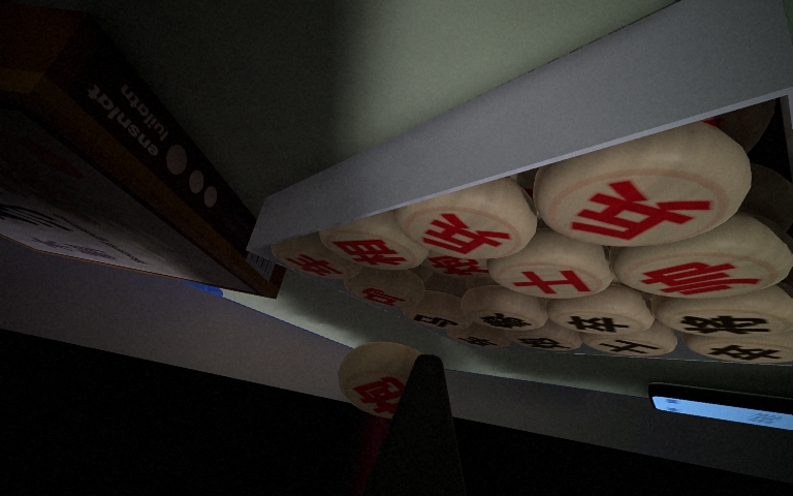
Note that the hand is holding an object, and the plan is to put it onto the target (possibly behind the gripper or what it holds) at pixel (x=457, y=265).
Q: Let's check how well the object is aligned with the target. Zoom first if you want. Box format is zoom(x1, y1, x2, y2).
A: zoom(190, 150, 490, 450)
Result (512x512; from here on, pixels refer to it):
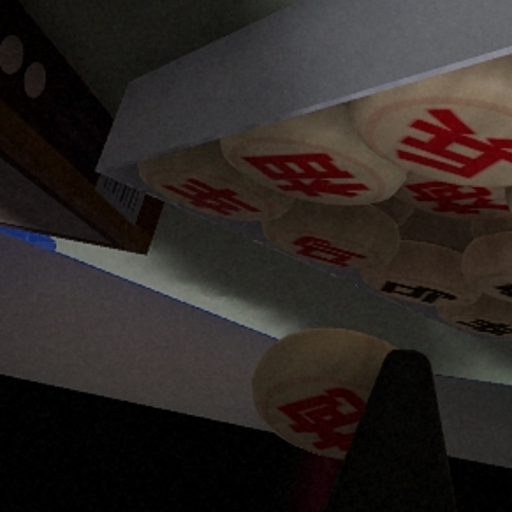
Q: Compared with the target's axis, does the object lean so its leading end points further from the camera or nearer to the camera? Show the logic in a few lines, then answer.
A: If it were straight, the object would be seen about 85° from end-on
It's seen about 58° from end-on
Its tail end leans 85 - 58 = 27° nearer to the camera, so its leading end points further from the camera
Final answer: Further
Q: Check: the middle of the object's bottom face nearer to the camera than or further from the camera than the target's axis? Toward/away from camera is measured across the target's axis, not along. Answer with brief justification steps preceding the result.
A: Leading end at (346, 373), target at (455, 197)
Gap along the axis ≈ 30.8 mm
Pushed straight on, it lands at (383, 187)
Its miss has a component of 3.5 px further from the camera
Scale that way ≈ 2.15 px/mm
Offset = 3.5 / 2.15 = 1.6 mm
Final answer: Further
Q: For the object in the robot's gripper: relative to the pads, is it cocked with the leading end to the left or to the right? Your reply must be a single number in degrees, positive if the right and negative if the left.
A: 1
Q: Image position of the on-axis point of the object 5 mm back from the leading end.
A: (340, 403)
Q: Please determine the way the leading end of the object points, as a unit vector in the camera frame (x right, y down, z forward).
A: [0.17, -0.63, 0.76]
